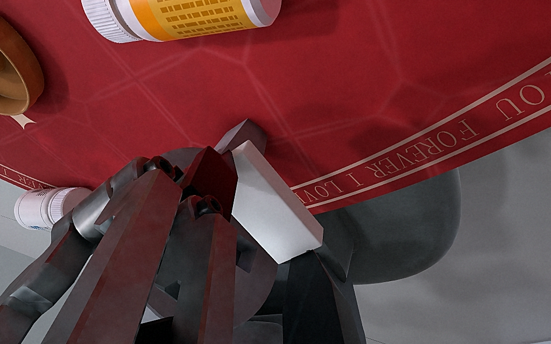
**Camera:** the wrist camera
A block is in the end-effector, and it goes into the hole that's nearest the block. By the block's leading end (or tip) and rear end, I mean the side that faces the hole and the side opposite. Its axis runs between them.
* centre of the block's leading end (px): (244, 216)
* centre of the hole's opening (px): (213, 232)
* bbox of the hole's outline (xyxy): [159, 188, 258, 274]
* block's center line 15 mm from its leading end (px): (272, 201)
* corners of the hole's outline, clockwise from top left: (174, 188), (258, 247), (249, 274), (159, 214)
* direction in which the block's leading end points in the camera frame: [-0.77, 0.46, 0.44]

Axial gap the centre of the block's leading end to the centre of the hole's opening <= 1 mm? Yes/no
no
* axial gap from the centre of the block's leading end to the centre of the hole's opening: 28 mm
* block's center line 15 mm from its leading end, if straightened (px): (268, 207)
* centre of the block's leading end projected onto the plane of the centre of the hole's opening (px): (206, 231)

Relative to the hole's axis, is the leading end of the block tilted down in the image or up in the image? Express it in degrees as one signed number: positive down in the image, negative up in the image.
+6

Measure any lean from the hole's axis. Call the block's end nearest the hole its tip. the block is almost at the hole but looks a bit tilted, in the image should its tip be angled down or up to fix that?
its tip should be angled up.

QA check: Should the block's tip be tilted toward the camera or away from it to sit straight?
The tip should be tilted 13° away from the camera.

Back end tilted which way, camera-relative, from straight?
Away from the camera.

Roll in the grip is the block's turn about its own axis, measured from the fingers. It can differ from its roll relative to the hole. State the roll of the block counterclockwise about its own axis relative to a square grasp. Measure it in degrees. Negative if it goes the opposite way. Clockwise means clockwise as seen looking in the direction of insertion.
0

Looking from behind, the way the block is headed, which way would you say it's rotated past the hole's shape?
Clockwise.

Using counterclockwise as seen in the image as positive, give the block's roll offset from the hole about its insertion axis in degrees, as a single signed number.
-11

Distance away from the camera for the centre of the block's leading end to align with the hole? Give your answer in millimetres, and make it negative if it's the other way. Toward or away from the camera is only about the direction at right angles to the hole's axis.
+4

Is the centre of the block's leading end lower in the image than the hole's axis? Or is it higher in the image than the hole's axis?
higher

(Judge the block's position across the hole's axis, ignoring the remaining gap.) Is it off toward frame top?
Yes
